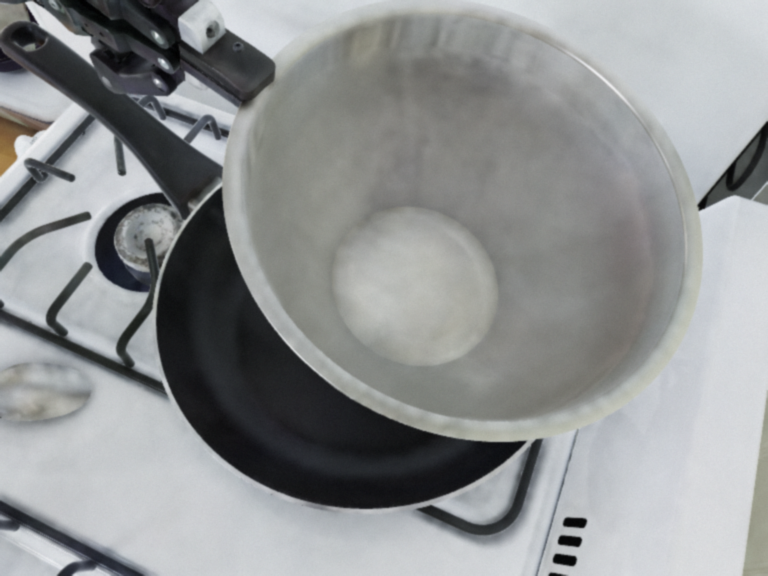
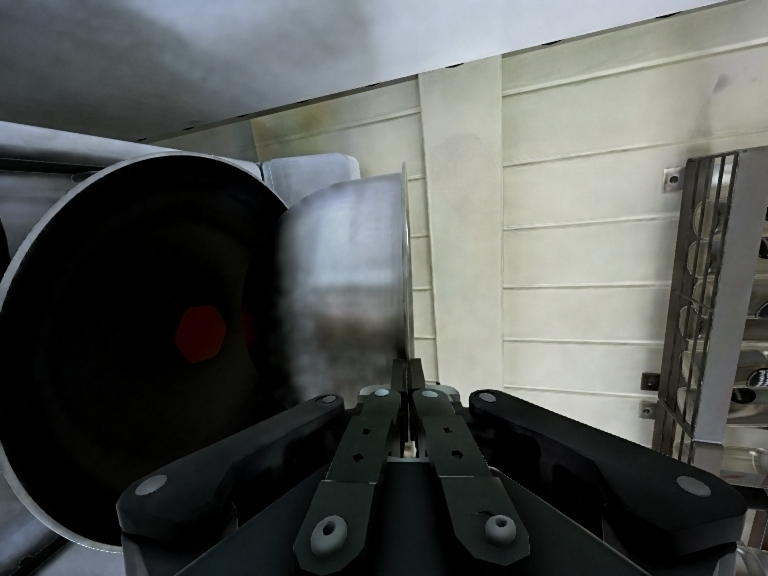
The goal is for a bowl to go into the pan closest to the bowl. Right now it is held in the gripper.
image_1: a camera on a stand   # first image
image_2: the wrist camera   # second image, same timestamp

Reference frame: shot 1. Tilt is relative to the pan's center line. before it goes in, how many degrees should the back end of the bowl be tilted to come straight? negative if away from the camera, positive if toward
-7°

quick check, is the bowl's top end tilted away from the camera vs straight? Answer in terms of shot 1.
no

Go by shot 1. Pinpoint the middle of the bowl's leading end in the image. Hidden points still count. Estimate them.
[416, 282]

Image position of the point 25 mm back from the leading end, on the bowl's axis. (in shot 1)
[426, 266]

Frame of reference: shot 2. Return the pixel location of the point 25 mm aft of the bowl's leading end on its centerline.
[304, 307]

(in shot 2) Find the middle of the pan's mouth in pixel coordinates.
[243, 333]

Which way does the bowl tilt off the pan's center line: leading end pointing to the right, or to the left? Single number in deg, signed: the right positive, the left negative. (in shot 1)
-10

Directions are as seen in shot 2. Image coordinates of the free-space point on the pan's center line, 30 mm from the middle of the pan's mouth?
[275, 333]

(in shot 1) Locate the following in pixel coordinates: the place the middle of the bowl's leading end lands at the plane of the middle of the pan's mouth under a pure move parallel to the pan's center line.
[415, 292]

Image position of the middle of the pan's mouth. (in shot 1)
[368, 290]

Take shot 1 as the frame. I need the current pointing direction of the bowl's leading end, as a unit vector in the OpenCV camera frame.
[-0.18, 0.35, 0.92]

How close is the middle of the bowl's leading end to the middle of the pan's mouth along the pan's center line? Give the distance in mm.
12.9 mm

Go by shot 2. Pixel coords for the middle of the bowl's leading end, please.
[276, 308]

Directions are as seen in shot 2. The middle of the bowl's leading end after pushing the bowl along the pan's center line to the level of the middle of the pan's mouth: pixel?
[263, 308]
